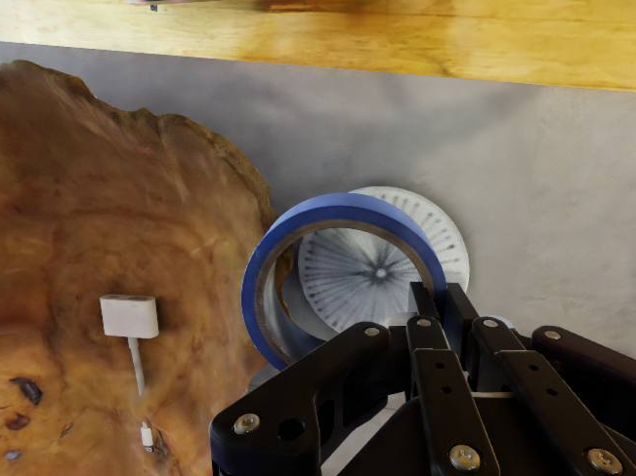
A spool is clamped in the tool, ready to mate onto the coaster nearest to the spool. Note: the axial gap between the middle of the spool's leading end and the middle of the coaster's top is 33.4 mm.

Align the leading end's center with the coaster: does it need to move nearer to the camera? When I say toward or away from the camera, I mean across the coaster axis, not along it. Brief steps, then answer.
Leading end at [346, 282], coaster at [380, 272]
Gap along the axis ≈ 33.4 mm
Pushed straight on, it lands at [357, 257]
Its miss has a component of 7.2 px nearer to the camera
Scale that way ≈ 1.51 px/mm
Offset = 7.2 / 1.51 = 4.8 mm
Answer: no
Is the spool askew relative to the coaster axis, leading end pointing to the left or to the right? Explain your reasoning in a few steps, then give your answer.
Leading end at [346, 282]
20 mm back along its center line: [344, 302]
If it were straight, that would be at [338, 301]
The difference has a component of 5.5 px to the right
At about 2.18 px/mm, that's 5.5 / 2.18 = 2.5 mm
Its back end leans asin(2.5 / 20) = 7° that way, so its leading end points to the left
Answer: left
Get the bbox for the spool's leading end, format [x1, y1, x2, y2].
[255, 192, 437, 359]
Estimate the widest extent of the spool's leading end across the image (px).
183 px
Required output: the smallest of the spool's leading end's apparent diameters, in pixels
165 px
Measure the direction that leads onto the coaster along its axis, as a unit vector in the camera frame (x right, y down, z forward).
[0.12, -0.28, 0.95]
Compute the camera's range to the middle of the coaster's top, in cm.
21.7 cm
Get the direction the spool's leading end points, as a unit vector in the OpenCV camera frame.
[0.00, -0.30, 0.95]
